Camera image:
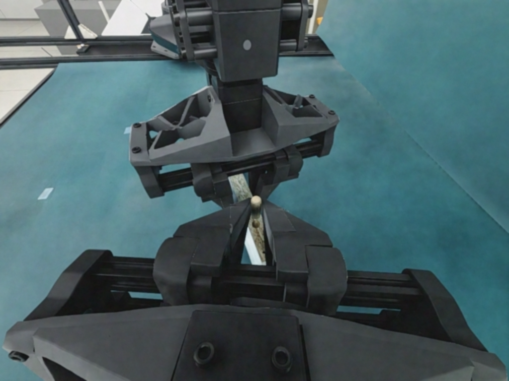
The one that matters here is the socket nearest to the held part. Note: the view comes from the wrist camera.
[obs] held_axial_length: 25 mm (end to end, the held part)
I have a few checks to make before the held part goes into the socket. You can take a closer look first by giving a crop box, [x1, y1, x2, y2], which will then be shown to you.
[200, 170, 300, 270]
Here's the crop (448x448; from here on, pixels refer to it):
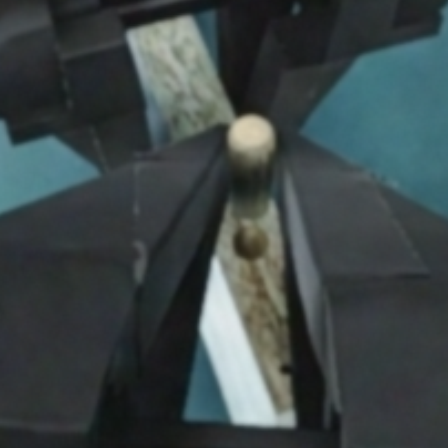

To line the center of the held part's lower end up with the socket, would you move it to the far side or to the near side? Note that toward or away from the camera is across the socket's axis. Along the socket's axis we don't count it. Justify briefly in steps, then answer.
Bottom at (249, 208), socket at (250, 242)
Gap along the axis ≈ 16.9 mm
Pushed straight in, it lands at (246, 252)
Its miss has a component of 10.2 px to the near side
Scale that way ≈ 4.36 px/mm
Offset = 10.2 / 4.36 = 2.3 mm
Answer: Far side
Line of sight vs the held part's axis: 32 degrees
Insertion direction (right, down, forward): [-0.03, 0.63, 0.78]
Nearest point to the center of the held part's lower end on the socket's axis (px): (254, 197)
